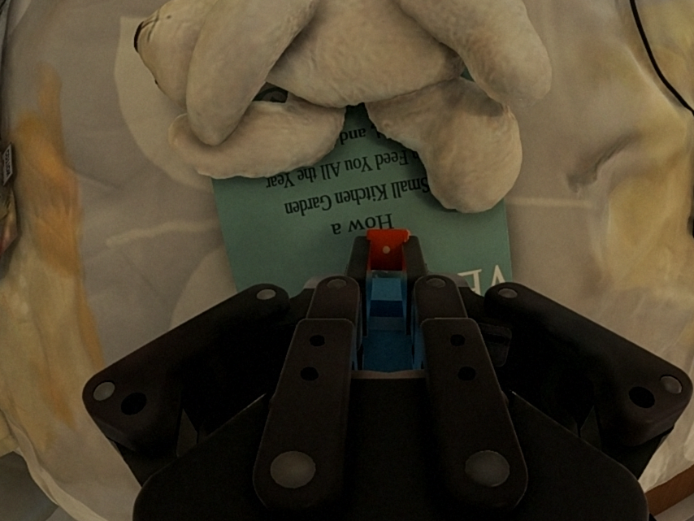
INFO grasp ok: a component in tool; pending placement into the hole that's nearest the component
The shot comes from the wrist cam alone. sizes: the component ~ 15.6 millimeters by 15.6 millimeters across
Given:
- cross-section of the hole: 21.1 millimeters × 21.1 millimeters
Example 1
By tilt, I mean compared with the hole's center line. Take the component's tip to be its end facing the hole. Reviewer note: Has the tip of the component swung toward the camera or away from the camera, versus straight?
The tip has swung 7° toward the camera.

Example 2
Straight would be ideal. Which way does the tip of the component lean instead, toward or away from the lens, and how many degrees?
Toward the lens, 7°

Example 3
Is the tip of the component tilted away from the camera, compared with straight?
No
